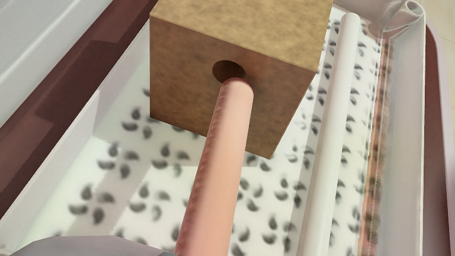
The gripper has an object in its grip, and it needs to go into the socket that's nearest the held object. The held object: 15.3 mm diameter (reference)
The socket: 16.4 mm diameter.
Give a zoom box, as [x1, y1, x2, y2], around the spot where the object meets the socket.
[160, 30, 340, 210]
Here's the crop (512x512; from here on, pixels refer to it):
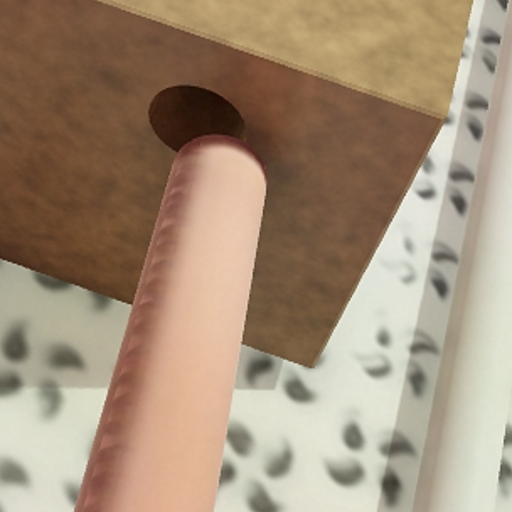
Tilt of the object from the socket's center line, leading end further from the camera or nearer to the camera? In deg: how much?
15° further
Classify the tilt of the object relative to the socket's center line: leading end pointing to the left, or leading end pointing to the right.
left
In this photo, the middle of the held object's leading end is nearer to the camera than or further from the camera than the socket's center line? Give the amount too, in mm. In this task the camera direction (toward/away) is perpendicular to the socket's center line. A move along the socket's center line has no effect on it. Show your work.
Leading end at (219, 175), socket at (197, 124)
Gap along the axis ≈ 5.6 mm
Pushed straight in, it lands at (228, 151)
Its miss has a component of 12.4 px further from the camera
Scale that way ≈ 4.23 px/mm
Offset = 12.4 / 4.23 = 2.9 mm
Answer: 2.9 mm further
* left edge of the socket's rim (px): (149, 105)
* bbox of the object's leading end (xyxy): [171, 134, 267, 214]
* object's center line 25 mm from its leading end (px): (197, 275)
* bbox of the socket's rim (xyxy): [148, 85, 246, 161]
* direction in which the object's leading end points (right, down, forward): [0.15, -0.64, 0.76]
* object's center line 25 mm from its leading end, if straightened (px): (172, 297)
